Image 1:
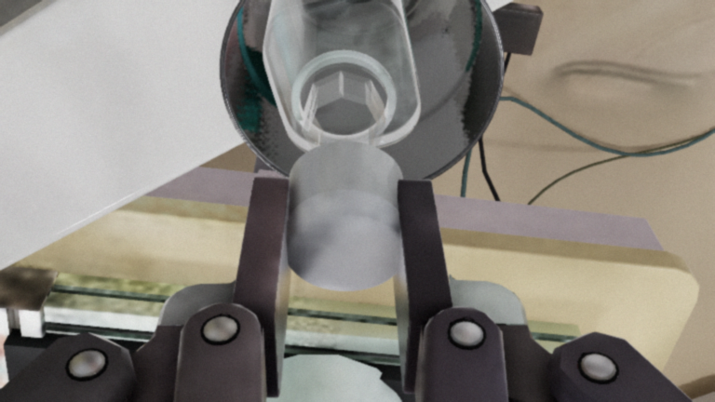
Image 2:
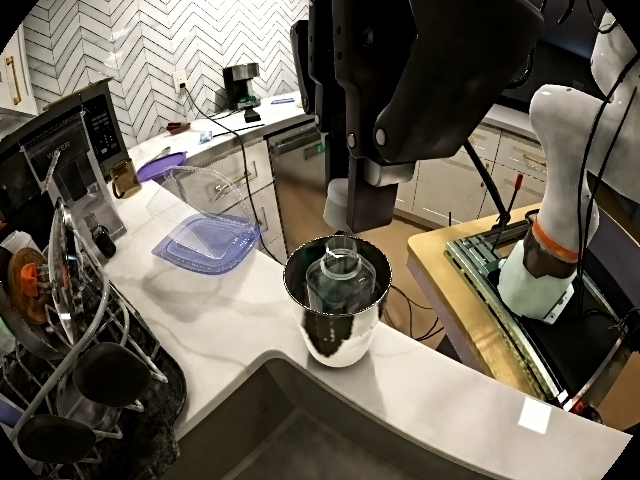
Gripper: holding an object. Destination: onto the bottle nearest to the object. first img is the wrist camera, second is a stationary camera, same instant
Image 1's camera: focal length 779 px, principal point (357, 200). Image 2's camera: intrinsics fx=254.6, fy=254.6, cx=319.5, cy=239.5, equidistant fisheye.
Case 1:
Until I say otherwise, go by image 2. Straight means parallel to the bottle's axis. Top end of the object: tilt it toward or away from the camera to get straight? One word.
toward

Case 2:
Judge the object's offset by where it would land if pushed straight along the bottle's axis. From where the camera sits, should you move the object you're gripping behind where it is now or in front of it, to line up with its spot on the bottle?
In front

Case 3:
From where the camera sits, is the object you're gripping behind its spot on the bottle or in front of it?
Behind

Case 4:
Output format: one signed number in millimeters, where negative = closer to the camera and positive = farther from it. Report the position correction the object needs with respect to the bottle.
-1.6

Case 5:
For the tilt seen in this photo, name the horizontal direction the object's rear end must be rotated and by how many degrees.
Left, 11°

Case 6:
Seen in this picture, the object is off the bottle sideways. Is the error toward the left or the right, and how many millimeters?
Toward the right, 2.4 mm
